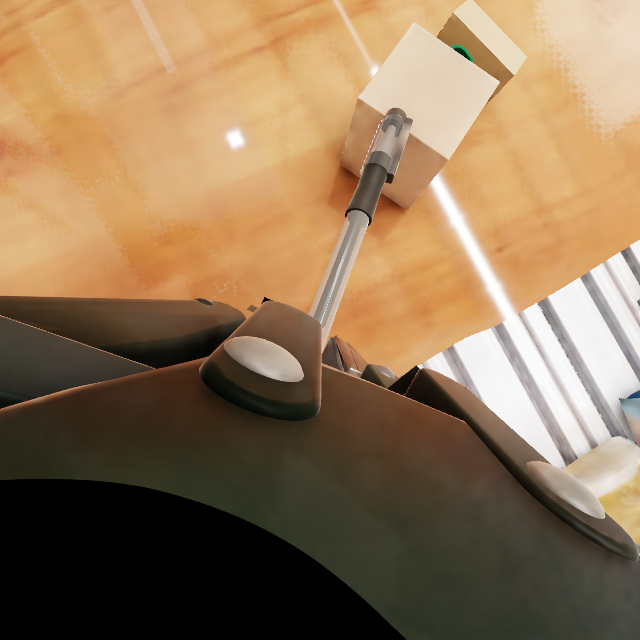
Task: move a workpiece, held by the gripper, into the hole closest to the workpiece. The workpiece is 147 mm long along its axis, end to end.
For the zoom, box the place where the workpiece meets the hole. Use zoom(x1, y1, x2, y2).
zoom(300, 0, 540, 240)
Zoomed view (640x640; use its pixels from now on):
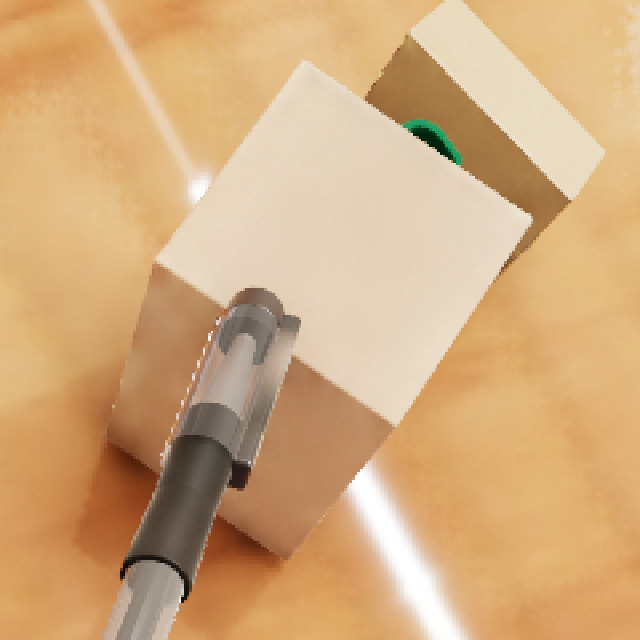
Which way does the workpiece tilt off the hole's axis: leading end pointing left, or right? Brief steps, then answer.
Leading end at [262, 316]
50 mm back along its center line: [190, 510]
If it were straight, that would be at [132, 451]
The difference has a component of 60.5 px right
At about 5.9 px/mm, that's 60.5 / 5.9 = 10.3 mm
Its tail end leans asin(10.3 / 50) = 12° that way, so its leading end points left
=> Left
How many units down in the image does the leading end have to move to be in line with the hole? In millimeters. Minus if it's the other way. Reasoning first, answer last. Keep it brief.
Leading end at [262, 316], hole at [419, 162]
Gap along the axis ≈ 104.6 mm
Pushed straight in, it lands at [442, 129]
Its miss has a component of 37.2 px up in the image
Scale that way ≈ 5.08 px/mm
Offset = 37.2 / 5.08 = 7.3 mm
=> 7.3
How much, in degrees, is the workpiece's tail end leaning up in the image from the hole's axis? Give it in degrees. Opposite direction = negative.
-9
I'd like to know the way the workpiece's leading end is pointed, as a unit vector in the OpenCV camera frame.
[0.32, -0.86, 0.40]
